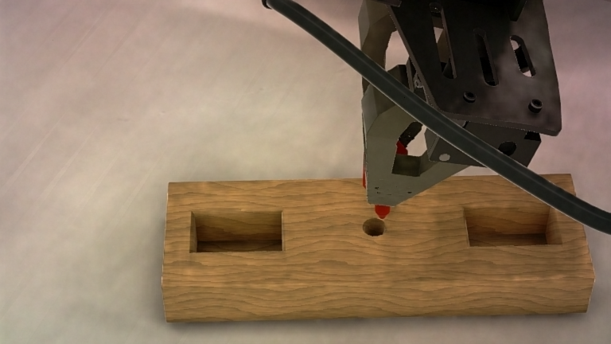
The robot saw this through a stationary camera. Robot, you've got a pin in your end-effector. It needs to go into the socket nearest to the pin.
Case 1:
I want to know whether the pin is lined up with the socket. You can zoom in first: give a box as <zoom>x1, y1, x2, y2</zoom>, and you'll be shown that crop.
<zoom>320, 180, 420, 280</zoom>
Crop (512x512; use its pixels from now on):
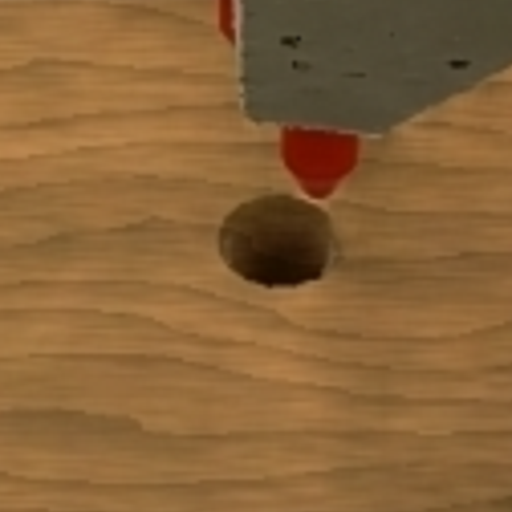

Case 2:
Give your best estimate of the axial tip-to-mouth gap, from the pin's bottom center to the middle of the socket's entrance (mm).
7 mm

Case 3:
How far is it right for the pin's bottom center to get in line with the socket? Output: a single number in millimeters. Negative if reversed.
-3

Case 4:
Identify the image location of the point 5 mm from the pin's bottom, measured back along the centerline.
[319, 150]

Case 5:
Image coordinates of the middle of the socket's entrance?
[279, 241]

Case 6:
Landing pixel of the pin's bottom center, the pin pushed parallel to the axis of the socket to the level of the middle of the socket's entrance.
[314, 240]

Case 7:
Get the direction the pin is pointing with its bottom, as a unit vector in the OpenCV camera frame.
[0.01, 0.65, 0.76]

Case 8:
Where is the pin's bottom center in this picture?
[317, 186]

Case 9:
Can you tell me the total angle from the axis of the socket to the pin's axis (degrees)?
3.2°
